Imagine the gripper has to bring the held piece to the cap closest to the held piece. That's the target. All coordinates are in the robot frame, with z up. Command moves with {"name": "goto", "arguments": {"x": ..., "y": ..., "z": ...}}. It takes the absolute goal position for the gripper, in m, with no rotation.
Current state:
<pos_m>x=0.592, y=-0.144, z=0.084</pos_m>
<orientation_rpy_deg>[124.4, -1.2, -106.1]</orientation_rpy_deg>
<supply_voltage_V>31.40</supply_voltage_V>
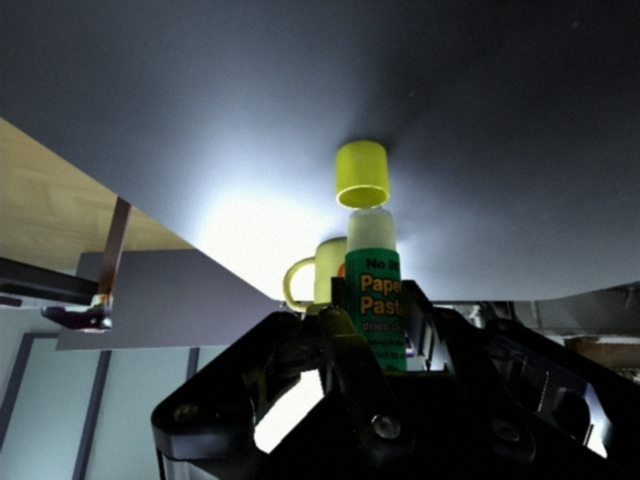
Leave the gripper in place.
{"name": "goto", "arguments": {"x": 0.592, "y": -0.144, "z": 0.084}}
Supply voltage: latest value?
31.40 V
